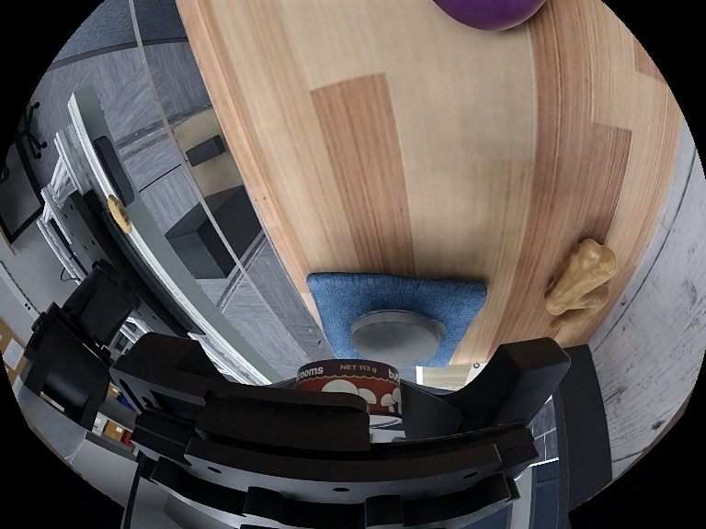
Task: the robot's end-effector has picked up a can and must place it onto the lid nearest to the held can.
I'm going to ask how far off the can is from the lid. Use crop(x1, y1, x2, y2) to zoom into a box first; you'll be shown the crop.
crop(220, 180, 510, 470)
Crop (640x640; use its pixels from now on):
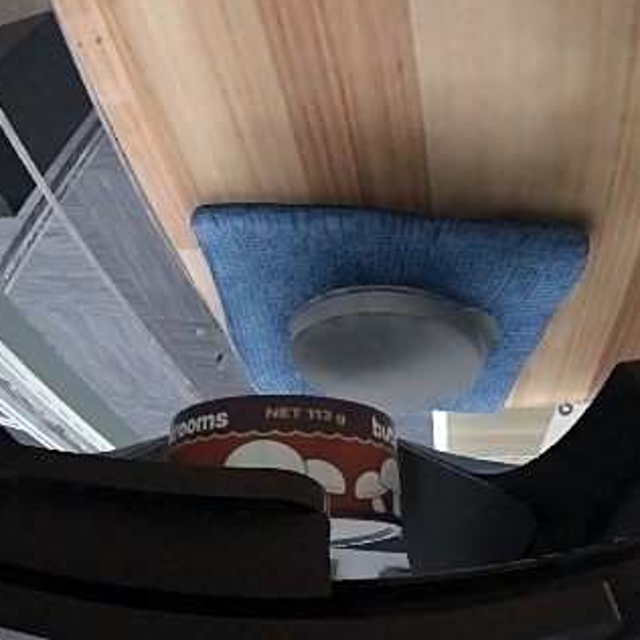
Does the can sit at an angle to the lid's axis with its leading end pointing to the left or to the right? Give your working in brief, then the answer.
Leading end at (282, 435)
10 mm back along its center line: (282, 467)
If it were straight, that would be at (276, 466)
The difference has a component of 6.4 px to the right
At about 3.52 px/mm, that's 6.4 / 3.52 = 1.8 mm
Its back end leans asin(1.8 / 10) = 10° that way, so its leading end points to the left
Final answer: Left
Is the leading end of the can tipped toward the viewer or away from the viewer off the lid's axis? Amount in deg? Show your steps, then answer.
If it were straight, the can would be seen about 69° from end-on
It's seen about 72° from end-on
Its back end leans 72 - 69 = 3° away from the viewer, so its leading end points toward the viewer
Final answer: Toward, 3 degrees
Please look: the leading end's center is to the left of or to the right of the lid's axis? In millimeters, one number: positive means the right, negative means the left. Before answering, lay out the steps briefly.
Leading end at (282, 435), lid at (385, 369)
Gap along the axis ≈ 27.8 mm
Pushed straight on, it lands at (299, 356)
Its miss has a component of 86.6 px to the left
Scale that way ≈ 3.16 px/mm
Offset = 86.6 / 3.16 = 27.4 mm
Final answer: -27.4
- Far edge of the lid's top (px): (373, 409)
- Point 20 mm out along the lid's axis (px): (378, 426)
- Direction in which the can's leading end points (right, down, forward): [0.00, -0.72, 0.70]
